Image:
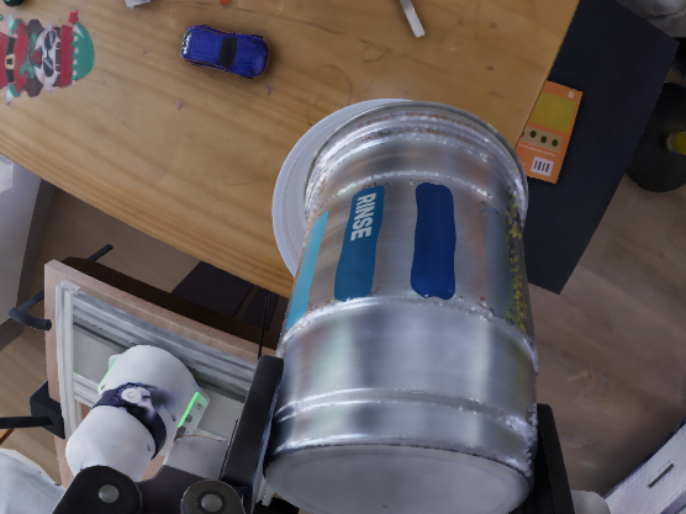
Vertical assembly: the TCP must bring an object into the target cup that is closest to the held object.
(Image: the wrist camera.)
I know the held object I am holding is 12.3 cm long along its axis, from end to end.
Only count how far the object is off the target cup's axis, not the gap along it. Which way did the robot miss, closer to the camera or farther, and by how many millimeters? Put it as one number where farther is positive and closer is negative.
-14 mm
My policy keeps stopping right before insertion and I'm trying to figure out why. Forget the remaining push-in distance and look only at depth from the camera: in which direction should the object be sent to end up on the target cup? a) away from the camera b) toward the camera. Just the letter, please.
a
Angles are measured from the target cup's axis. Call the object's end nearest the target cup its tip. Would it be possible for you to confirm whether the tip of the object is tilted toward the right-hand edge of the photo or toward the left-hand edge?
It is tilted toward the right-hand edge.
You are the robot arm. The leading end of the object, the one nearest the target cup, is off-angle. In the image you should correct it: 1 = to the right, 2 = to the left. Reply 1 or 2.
2
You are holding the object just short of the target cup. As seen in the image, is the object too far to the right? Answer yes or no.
Yes
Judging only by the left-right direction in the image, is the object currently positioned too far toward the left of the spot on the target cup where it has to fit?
No
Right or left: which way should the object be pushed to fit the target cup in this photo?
It should be pushed to the left.
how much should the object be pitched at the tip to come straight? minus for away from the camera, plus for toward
-18°
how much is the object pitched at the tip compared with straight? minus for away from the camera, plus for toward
+18°
